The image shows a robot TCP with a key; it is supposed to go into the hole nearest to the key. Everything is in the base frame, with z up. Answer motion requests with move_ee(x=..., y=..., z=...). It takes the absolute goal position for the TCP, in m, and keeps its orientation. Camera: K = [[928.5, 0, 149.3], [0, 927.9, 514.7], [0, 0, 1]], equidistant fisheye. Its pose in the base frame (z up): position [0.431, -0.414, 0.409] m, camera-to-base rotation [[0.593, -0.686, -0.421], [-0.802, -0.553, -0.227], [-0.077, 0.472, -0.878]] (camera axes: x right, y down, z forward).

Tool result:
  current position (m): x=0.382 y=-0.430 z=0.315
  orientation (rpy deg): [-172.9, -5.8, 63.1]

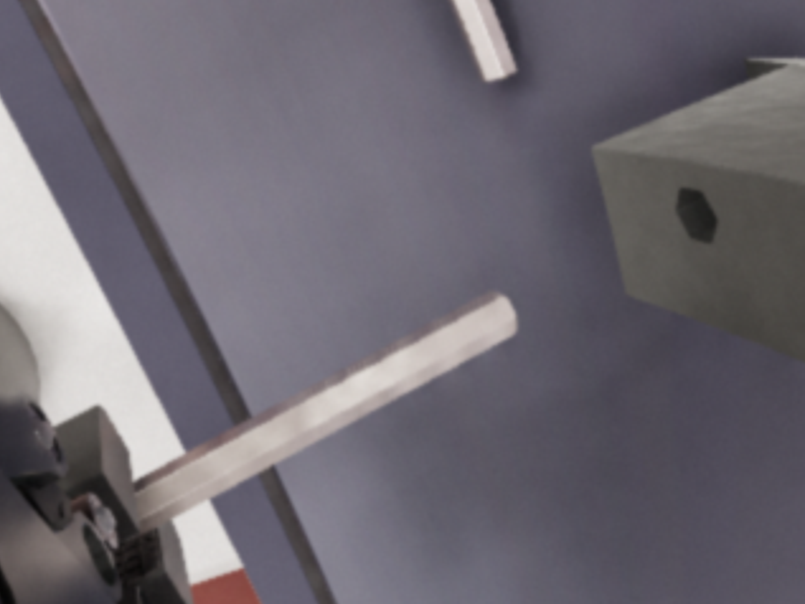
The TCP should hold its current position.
move_ee(x=0.382, y=-0.430, z=0.315)
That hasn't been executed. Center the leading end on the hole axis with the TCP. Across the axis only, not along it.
move_ee(x=0.384, y=-0.429, z=0.319)
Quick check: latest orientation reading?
[-172.9, -5.8, 63.1]
